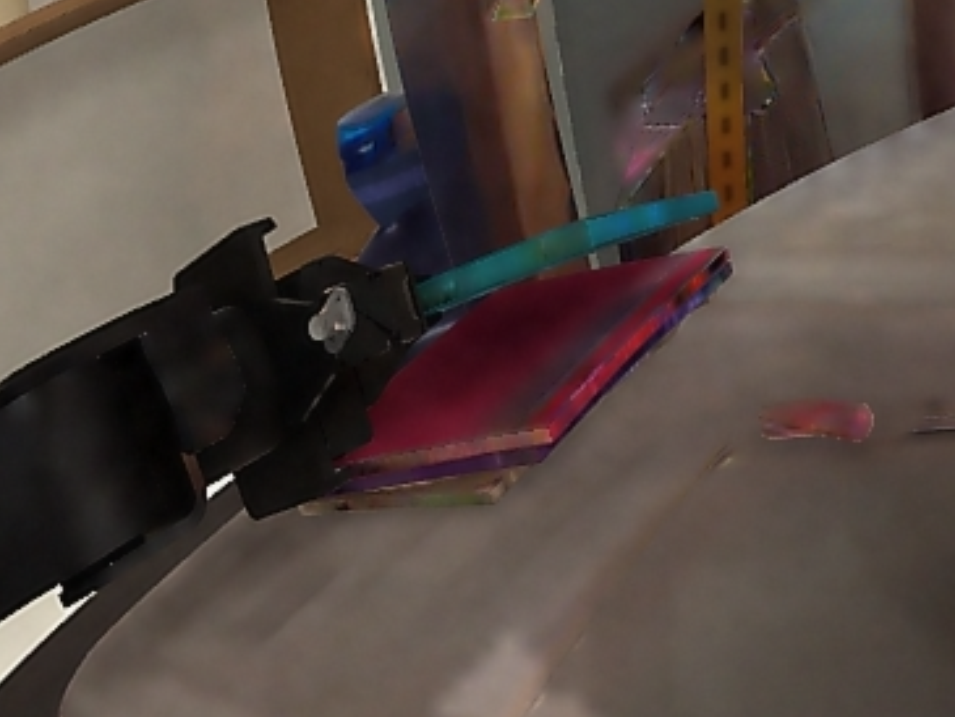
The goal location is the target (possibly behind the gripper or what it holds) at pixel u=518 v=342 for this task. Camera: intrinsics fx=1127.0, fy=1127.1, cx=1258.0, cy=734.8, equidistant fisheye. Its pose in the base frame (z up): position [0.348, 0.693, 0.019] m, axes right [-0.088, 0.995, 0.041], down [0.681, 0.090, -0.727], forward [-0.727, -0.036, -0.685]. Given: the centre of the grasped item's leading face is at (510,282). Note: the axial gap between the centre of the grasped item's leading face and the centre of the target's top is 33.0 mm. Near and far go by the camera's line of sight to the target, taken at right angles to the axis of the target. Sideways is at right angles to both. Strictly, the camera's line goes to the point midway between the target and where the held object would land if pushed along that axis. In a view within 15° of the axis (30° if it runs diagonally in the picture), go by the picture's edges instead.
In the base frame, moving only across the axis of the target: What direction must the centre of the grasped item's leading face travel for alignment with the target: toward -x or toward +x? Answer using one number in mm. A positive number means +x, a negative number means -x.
-3
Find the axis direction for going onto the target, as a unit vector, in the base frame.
[0.00, 0.00, -1.00]
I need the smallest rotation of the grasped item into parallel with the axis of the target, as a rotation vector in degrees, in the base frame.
[-11, 10, 0]
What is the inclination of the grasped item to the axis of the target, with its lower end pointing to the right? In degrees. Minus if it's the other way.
1
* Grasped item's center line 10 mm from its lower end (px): (505,263)
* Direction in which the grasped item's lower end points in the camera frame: [0.13, 0.84, 0.53]
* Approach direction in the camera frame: [-0.04, 0.73, 0.69]
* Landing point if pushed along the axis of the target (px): (526,344)
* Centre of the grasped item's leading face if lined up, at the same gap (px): (502,281)
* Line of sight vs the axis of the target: 73 degrees
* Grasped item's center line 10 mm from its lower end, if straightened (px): (505,263)
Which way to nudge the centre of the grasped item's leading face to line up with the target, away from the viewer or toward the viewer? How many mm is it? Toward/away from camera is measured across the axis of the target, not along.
Unclear from this view: probably between 1 mm toward and 18 mm away. I'd look again from closer, or from another side.
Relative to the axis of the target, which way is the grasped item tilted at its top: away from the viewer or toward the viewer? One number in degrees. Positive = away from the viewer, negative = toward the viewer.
15
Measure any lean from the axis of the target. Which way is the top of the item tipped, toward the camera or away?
away
